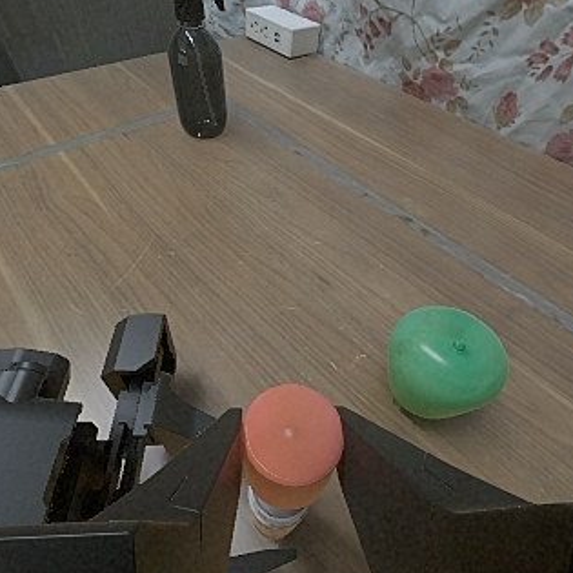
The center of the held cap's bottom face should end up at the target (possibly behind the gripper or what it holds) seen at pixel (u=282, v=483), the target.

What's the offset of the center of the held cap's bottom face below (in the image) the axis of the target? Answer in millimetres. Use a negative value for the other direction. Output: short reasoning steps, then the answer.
Bottom at (287, 460), target at (282, 483)
Gap along the axis ≈ 30.1 mm
Pushed straight on, it lands at (282, 478)
Its miss has a component of 5.0 px toward the top of the picture
Scale that way ≈ 2.91 px/mm
Offset = 5.0 / 2.91 = 1.7 mm
Answer: -1.7
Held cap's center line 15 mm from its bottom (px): (290, 442)
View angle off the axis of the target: 10°
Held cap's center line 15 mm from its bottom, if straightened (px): (290, 447)
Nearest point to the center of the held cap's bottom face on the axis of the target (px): (287, 465)
